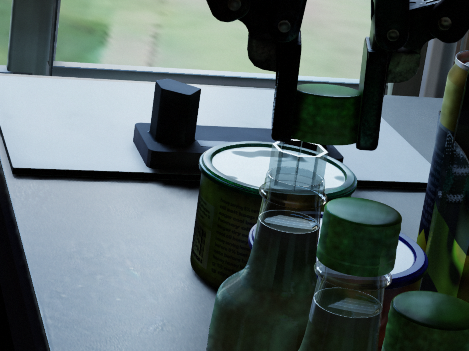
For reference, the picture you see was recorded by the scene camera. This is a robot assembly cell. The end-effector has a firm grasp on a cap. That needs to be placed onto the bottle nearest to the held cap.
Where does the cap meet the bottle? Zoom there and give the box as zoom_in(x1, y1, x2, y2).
zoom_in(230, 40, 400, 210)
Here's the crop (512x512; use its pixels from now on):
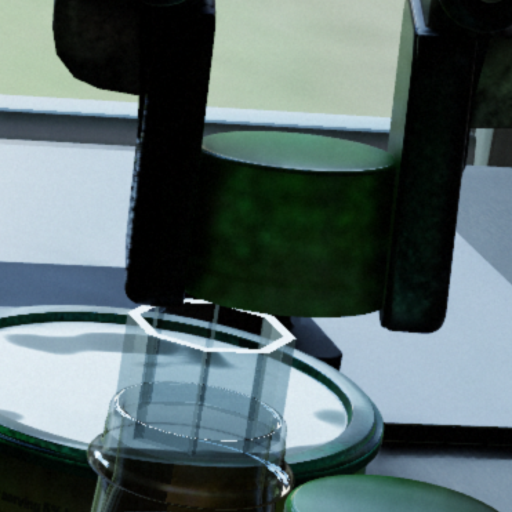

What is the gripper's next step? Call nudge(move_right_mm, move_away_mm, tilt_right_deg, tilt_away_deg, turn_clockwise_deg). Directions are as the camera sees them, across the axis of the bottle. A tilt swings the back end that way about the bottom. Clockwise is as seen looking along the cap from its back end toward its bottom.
nudge(-8.0, -3.2, 3, -5, 0)

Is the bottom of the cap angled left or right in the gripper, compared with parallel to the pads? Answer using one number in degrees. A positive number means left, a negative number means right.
-1

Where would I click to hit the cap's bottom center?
(283, 293)

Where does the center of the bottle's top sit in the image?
(212, 325)

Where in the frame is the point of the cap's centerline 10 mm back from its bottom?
(291, 213)

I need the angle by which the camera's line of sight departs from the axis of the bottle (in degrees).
72

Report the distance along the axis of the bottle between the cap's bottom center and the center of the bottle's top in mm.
4.5 mm

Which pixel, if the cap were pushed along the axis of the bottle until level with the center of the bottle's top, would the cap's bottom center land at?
(277, 327)

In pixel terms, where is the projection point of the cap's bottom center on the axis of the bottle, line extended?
(217, 291)
